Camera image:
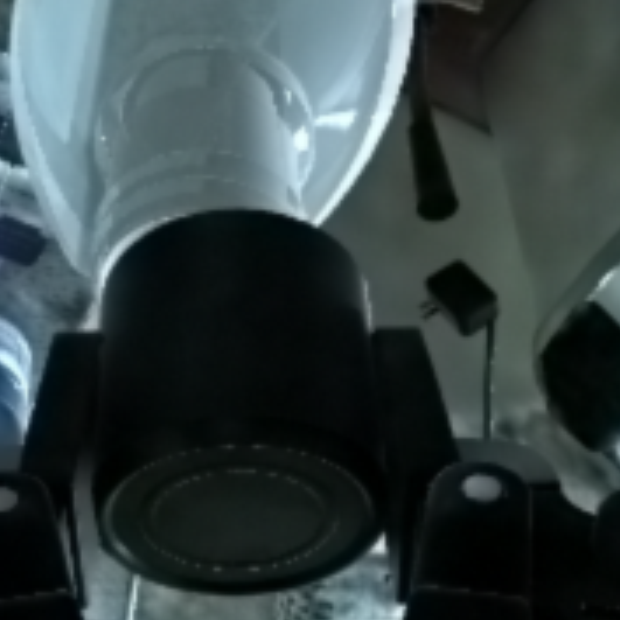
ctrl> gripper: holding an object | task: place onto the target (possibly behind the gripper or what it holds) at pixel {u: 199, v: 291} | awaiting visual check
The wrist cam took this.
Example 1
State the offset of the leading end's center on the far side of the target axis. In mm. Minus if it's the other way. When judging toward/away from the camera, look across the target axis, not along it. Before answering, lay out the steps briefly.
Leading end at [234, 305], target at [199, 291]
Gap along the axis ≈ 4.9 mm
Pushed straight on, it lands at [234, 284]
Its miss has a component of 7.7 px to the near side
Scale that way ≈ 4.54 px/mm
Offset = 7.7 / 4.54 = 1.7 mm
Answer: -1.7

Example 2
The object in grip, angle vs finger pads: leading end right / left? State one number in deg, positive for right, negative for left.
0

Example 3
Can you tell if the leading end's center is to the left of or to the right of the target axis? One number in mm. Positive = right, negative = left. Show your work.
Leading end at [234, 305], target at [199, 291]
Gap along the axis ≈ 4.9 mm
Pushed straight on, it lands at [234, 284]
Its miss has a component of 34.8 px right
Scale that way ≈ 6.27 px/mm
Offset = 34.8 / 6.27 = 5.6 mm
Answer: 5.6

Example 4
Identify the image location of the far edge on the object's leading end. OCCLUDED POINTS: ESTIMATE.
[233, 390]

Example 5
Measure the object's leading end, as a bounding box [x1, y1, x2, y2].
[101, 206, 366, 390]

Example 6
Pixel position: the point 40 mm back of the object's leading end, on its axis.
[238, 521]

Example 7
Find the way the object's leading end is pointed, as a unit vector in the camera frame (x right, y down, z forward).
[-0.02, -0.71, 0.71]

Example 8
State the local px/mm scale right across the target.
6.2

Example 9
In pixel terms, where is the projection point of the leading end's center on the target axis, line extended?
[199, 313]

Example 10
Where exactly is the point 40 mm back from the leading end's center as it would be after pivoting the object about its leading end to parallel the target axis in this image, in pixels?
[237, 516]
